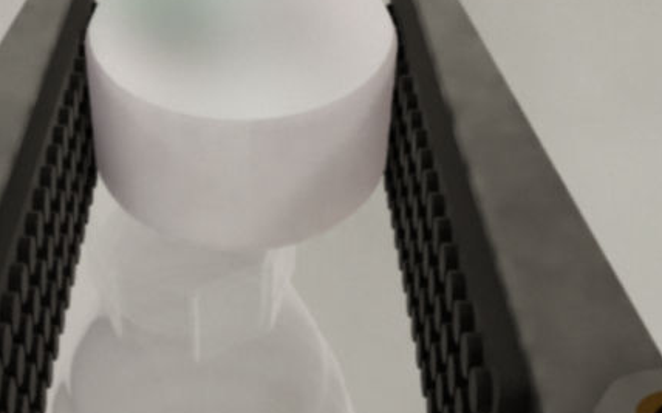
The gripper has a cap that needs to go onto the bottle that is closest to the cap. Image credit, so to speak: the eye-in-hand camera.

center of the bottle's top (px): (188, 205)
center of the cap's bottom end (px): (239, 156)
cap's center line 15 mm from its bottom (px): (240, 51)
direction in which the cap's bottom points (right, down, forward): [0.03, 0.79, 0.62]
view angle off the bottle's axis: 37 degrees
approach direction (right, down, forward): [0.03, 0.66, 0.75]
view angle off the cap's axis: 50 degrees
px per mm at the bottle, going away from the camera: 6.3
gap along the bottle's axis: 15.9 mm
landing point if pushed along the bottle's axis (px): (238, 237)
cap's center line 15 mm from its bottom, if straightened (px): (241, 67)
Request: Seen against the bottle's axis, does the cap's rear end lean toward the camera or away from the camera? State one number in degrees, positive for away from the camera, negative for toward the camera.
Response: 10
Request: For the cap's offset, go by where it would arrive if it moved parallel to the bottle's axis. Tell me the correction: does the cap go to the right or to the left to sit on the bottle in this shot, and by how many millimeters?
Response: To the left, 6.3 millimeters
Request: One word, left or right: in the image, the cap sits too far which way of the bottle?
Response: right
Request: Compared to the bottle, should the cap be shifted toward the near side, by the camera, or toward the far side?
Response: Toward the far side, 4.9 mm.
